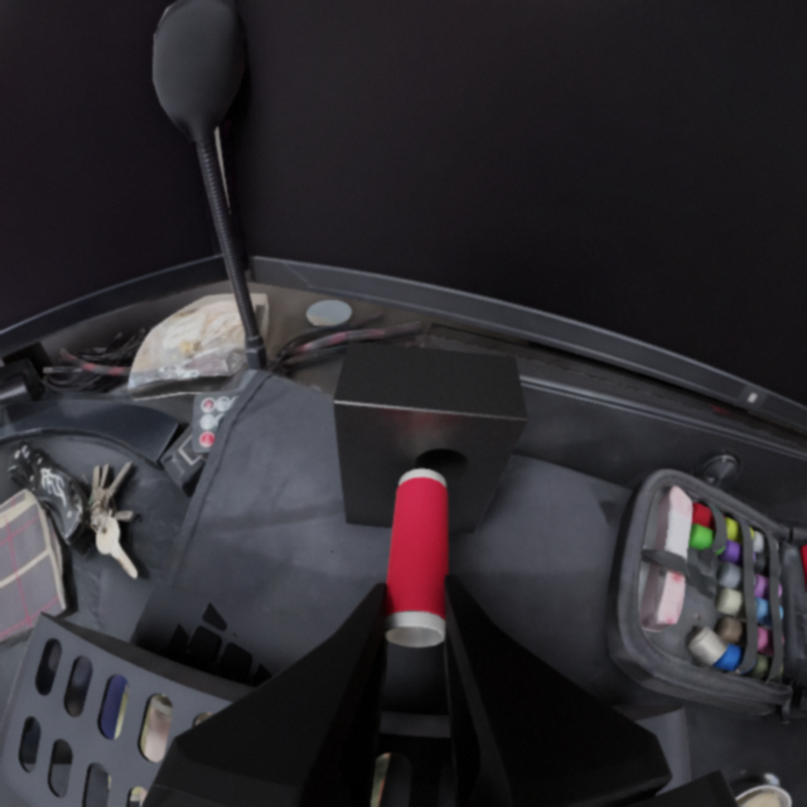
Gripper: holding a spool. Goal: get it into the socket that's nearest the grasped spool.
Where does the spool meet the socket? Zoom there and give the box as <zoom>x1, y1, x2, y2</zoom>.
<zoom>210, 380, 540, 710</zoom>
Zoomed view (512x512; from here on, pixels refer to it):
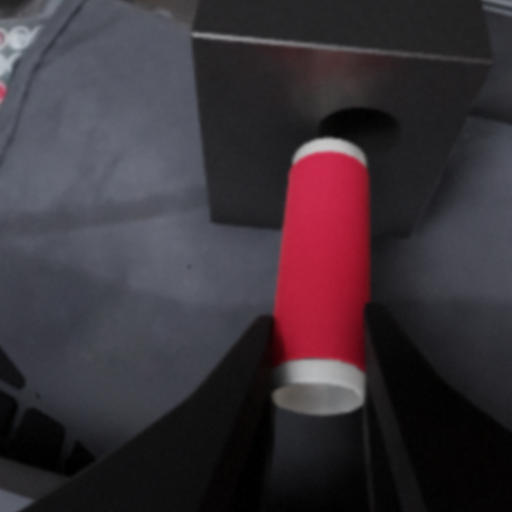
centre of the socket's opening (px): [359, 133]
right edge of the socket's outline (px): [402, 134]
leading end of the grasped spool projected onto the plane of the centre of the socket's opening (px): [331, 127]
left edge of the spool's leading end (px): [292, 162]
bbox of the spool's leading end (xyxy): [292, 136, 367, 187]
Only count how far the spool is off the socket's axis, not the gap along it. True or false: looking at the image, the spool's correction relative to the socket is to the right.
True
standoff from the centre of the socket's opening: 10.0 mm
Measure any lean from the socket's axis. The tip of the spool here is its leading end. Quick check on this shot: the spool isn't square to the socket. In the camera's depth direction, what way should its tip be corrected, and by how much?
Toward the camera, 11°
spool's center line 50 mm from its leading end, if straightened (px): [318, 379]
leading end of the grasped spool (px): [329, 163]
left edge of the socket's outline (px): [316, 132]
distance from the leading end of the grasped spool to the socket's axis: 7.1 mm
